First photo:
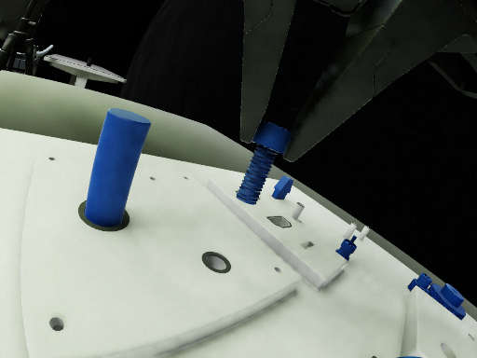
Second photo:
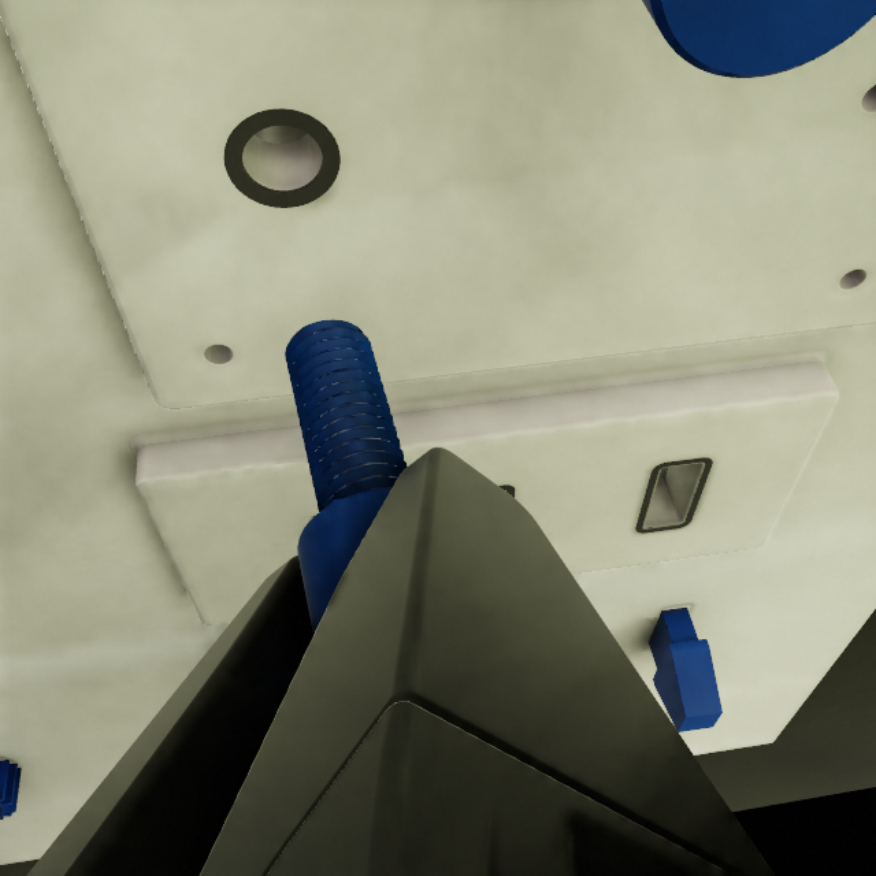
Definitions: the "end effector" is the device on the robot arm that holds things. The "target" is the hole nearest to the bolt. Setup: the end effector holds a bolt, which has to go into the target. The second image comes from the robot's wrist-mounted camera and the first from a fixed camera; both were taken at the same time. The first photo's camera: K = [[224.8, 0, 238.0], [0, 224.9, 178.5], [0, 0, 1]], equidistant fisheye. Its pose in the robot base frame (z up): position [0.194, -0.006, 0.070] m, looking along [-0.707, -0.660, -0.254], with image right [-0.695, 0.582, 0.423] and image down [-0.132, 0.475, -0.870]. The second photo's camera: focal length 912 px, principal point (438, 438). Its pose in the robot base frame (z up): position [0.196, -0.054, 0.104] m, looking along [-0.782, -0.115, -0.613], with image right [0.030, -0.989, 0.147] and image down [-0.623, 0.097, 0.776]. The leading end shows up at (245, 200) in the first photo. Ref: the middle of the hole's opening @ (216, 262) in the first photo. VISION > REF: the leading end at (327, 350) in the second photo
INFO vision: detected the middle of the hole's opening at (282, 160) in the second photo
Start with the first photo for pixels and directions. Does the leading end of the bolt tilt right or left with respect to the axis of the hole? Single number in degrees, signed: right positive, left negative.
4
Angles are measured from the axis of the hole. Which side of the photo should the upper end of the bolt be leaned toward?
The right.
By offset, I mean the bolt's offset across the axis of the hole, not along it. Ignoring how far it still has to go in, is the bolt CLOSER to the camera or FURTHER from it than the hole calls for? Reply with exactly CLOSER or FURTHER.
FURTHER
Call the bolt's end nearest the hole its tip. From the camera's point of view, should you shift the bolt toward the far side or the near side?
The near side
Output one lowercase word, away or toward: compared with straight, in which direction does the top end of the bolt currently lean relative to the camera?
away
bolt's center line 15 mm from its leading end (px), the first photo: (261, 161)
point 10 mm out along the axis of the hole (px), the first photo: (226, 243)
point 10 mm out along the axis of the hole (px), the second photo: (286, 217)
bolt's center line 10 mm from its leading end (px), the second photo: (349, 432)
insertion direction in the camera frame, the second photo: [-0.15, -0.78, 0.61]
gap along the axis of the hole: 28.0 mm
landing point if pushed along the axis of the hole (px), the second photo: (309, 172)
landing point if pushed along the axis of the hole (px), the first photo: (216, 256)
